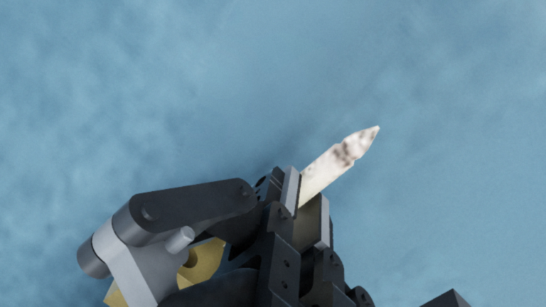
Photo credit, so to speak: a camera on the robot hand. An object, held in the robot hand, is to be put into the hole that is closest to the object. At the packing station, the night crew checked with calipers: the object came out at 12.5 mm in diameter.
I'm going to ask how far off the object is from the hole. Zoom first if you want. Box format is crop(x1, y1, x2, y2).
crop(150, 207, 250, 307)
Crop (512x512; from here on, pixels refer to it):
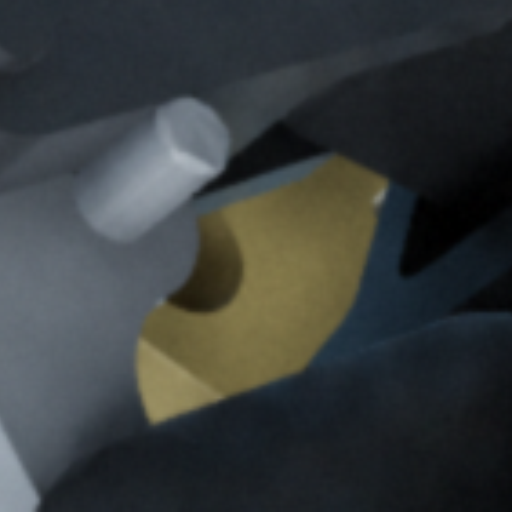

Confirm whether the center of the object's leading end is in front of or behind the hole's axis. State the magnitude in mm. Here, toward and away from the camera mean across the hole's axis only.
Behind, 0.1 mm

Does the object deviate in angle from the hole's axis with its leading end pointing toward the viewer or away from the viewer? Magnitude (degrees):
Toward, 11°

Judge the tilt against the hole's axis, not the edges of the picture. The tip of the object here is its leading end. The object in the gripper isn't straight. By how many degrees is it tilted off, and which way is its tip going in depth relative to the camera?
11°, tip toward the camera
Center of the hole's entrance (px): (189, 253)
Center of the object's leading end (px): (390, 215)
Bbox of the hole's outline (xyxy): [133, 194, 242, 313]
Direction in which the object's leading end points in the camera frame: [-0.71, 0.61, 0.34]
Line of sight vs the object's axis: 58°
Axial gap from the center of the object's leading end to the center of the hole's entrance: 25.9 mm
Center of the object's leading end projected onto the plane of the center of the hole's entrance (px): (240, 324)
